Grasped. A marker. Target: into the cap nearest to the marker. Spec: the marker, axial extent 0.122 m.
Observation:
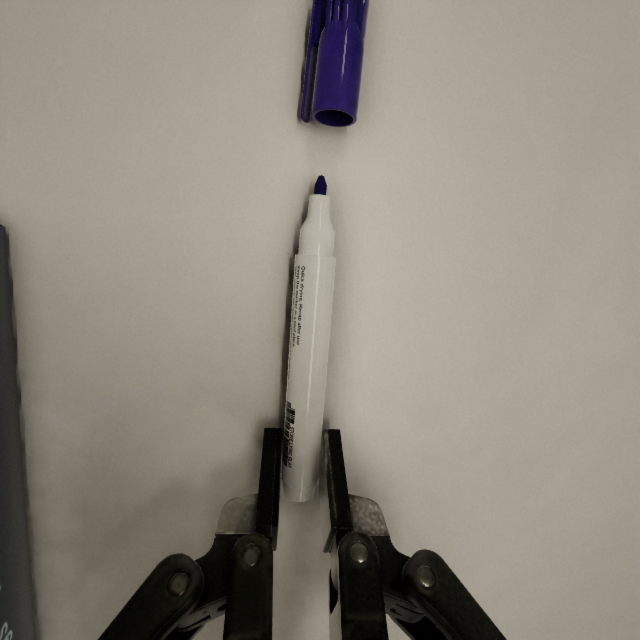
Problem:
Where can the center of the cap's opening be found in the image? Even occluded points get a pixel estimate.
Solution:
(334, 118)
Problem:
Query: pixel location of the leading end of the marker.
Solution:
(321, 174)
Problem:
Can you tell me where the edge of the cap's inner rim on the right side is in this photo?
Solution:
(353, 120)
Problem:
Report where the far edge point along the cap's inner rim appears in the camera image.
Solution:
(333, 125)
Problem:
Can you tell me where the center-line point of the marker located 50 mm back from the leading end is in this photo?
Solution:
(311, 314)
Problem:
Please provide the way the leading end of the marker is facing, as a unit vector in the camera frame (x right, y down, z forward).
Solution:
[0.07, -0.99, -0.13]
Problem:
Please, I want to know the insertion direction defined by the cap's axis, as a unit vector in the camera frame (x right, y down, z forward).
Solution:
[0.11, -0.98, -0.16]
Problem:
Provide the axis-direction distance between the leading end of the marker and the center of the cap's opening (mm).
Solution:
18.7 mm
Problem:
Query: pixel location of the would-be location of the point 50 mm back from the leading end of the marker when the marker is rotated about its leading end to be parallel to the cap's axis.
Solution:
(307, 313)
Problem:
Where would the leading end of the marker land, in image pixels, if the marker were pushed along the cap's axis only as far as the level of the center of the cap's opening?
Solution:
(327, 118)
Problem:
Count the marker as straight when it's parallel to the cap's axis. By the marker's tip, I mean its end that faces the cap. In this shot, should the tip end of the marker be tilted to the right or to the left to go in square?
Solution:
It should be tilted to the right.
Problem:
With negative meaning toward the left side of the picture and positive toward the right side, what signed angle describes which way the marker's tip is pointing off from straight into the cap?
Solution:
-2°
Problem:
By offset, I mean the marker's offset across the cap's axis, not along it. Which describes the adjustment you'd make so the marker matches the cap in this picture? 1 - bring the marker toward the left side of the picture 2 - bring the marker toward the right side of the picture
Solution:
2
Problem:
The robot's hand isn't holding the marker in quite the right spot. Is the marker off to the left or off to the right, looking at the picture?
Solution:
It's off to the left.
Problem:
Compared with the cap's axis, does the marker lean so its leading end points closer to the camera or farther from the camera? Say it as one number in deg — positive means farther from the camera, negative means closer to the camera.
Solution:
2
